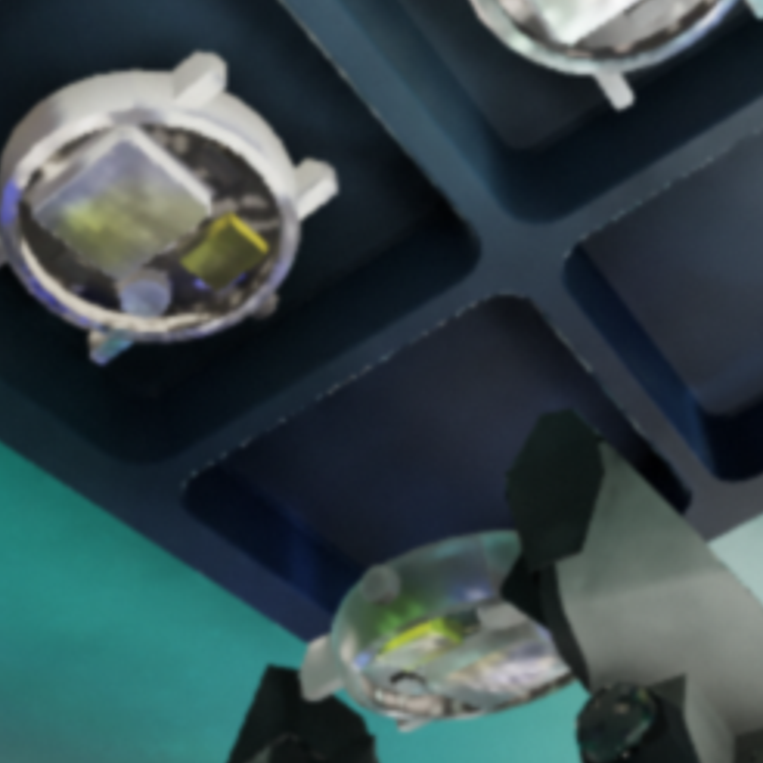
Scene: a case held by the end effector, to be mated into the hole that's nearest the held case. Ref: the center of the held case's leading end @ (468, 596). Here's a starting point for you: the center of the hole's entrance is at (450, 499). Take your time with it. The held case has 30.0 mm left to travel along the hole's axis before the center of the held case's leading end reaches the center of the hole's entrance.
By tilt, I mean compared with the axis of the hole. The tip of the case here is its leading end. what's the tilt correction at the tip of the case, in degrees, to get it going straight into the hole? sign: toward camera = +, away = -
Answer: -8.7°
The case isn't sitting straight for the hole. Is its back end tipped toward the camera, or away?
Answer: Away
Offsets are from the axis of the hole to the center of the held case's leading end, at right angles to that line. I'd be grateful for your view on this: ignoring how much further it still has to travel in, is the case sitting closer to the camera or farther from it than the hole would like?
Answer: closer
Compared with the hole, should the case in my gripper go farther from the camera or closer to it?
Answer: It should go farther from the camera.
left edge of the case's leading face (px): (335, 626)
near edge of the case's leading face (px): (453, 530)
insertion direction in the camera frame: [-0.19, -0.71, 0.68]
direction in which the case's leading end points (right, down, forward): [-0.20, -0.80, 0.56]
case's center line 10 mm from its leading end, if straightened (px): (482, 659)
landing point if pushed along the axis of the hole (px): (433, 436)
